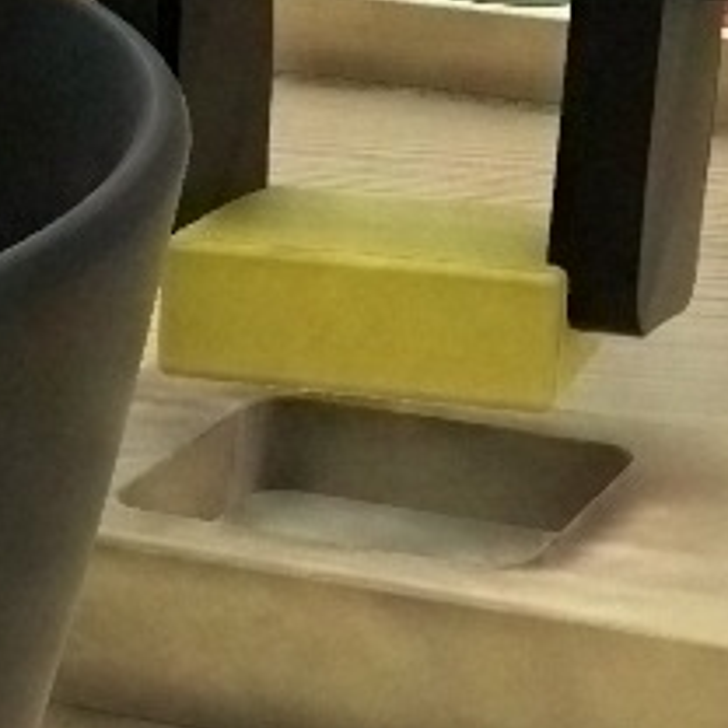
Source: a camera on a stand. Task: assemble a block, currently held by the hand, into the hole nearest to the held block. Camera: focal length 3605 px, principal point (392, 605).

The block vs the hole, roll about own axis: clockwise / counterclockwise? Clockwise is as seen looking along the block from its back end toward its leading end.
counterclockwise

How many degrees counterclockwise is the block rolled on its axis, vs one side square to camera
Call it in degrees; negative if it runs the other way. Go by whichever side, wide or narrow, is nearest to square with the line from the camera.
-10

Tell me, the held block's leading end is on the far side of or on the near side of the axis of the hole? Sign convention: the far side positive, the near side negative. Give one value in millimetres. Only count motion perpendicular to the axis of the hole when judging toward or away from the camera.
0

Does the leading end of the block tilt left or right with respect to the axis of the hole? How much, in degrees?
0 degrees

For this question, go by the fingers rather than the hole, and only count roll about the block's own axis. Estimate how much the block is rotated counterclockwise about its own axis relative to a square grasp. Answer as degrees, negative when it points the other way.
7

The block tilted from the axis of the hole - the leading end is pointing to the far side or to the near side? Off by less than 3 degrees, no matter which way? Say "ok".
near side
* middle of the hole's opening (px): (383, 474)
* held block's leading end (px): (390, 361)
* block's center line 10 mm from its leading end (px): (398, 235)
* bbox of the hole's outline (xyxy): [98, 390, 646, 571]
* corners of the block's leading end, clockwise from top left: (152, 377), (247, 310), (609, 346), (551, 418)
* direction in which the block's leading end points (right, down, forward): [-0.06, 0.96, 0.26]
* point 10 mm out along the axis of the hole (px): (390, 352)
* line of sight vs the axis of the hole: 73 degrees
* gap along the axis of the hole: 9 mm
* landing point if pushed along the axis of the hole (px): (383, 475)
